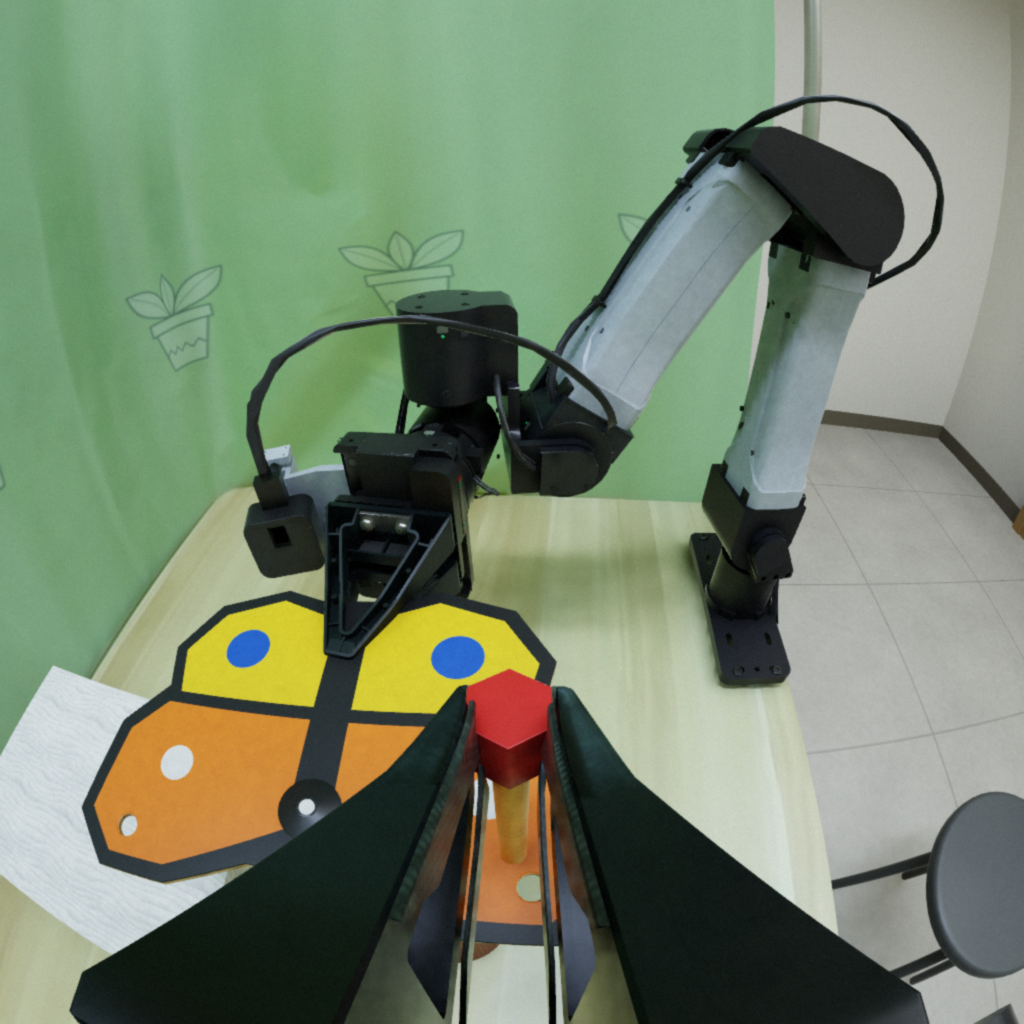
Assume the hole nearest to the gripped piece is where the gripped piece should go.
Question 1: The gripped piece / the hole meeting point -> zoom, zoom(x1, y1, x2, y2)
zoom(450, 810, 590, 950)
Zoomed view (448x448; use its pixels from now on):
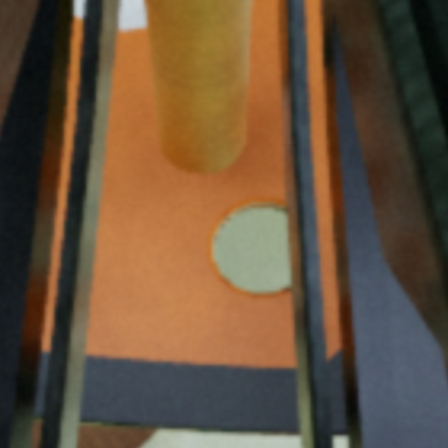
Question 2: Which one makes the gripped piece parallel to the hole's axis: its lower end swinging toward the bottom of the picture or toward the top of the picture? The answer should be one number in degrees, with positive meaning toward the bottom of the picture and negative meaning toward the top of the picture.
-4
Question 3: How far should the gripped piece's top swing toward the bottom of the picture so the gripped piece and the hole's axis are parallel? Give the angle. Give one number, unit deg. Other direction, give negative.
4
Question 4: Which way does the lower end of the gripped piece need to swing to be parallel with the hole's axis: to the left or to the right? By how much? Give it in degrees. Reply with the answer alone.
1 degree right
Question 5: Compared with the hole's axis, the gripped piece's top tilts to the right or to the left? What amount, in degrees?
1 degree right
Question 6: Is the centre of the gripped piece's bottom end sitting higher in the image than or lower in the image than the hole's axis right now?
Higher
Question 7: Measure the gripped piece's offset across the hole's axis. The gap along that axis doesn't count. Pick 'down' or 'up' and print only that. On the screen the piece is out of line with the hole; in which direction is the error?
up
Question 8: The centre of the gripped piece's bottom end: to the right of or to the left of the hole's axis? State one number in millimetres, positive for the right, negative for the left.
-5.5
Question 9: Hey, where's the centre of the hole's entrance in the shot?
(262, 247)
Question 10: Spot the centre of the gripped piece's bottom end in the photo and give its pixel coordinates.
(202, 140)
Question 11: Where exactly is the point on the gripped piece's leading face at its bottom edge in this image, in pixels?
(202, 178)
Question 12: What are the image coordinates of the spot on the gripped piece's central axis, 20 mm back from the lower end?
(200, 70)
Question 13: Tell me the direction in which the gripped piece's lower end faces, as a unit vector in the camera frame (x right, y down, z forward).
[0.01, 0.83, 0.56]
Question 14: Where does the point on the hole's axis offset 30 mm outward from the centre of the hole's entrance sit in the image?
(266, 184)
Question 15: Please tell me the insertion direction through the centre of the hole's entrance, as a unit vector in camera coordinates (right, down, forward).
[0.02, 0.79, 0.61]
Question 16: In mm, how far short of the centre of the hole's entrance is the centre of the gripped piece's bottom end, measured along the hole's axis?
Unclear from nearly end-on: probably 8 to 27 mm. A look from the side would settle it.
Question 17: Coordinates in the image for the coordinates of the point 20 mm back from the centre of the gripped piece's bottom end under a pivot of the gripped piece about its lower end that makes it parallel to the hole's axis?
(196, 84)
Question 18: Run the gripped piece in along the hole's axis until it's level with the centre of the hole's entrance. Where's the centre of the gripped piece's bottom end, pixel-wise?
(204, 165)
